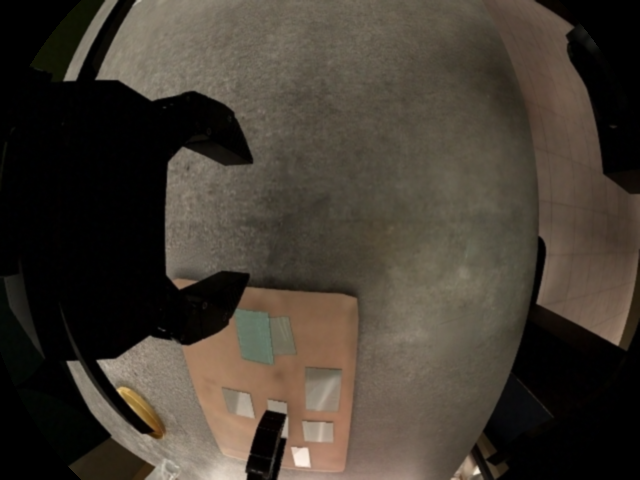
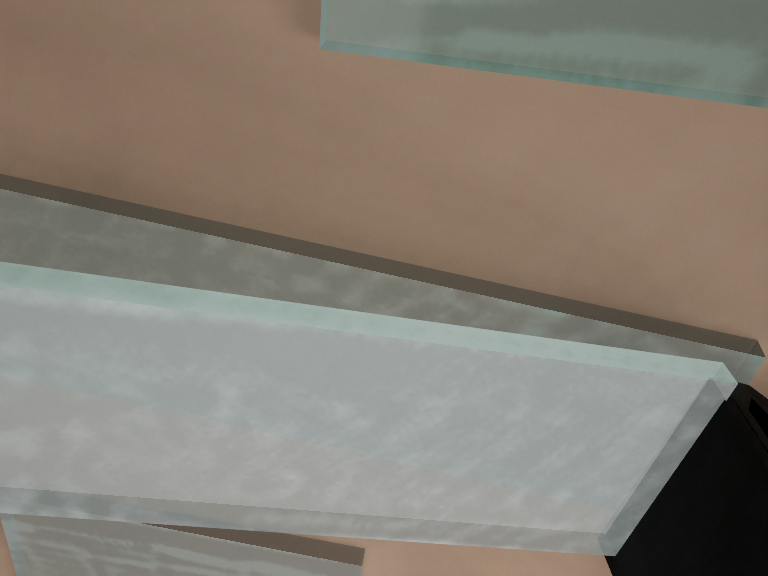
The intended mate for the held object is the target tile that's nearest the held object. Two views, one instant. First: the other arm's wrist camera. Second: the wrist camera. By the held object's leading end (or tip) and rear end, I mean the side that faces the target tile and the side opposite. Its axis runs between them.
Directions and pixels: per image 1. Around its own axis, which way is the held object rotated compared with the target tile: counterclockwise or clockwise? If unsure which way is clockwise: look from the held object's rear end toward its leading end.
clockwise
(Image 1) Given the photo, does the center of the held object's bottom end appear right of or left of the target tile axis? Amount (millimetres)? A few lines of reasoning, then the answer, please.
Leading end at (278, 425), target tile at (278, 420)
Gap along the axis ≈ 12.4 mm
Pushed straight on, it lands at (280, 419)
Its miss has a component of 2.2 px right
Scale that way ≈ 0.69 px/mm
Offset = 2.2 / 0.69 = 3.2 mm
=> 3.2 mm right
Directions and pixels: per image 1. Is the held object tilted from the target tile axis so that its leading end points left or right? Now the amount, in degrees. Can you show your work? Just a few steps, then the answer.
Leading end at (278, 425)
10 mm back along its center line: (277, 431)
If it were straight, that would be at (277, 430)
The difference has a component of 0.6 px right
At about 0.73 px/mm, that's 0.6 / 0.73 = 0.8 mm
Its rear end leans asin(0.8 / 10) = 5° that way, so its leading end points left
=> 5° left
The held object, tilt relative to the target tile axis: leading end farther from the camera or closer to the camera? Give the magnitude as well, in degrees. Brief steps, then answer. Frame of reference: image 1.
If it were straight, the held object would be seen about 53° from end-on
It's seen about 65° from end-on
Its rear end leans 65 - 53 = 12° farther from the camera, so its leading end points closer to the camera
=> 12° closer
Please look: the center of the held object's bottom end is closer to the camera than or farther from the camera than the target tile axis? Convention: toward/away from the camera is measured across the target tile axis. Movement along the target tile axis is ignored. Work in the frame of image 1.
closer
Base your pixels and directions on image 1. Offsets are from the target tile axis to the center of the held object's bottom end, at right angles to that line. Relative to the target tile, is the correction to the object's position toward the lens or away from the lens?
Away from the lens
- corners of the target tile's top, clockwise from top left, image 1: (267, 399), (287, 402), (288, 437), (270, 434)
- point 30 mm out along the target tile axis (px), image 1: (273, 434)
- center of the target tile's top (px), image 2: (339, 365)
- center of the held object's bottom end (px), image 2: (300, 416)
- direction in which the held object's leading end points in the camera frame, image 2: [-0.10, -0.58, 0.81]
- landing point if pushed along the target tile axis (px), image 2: (325, 336)
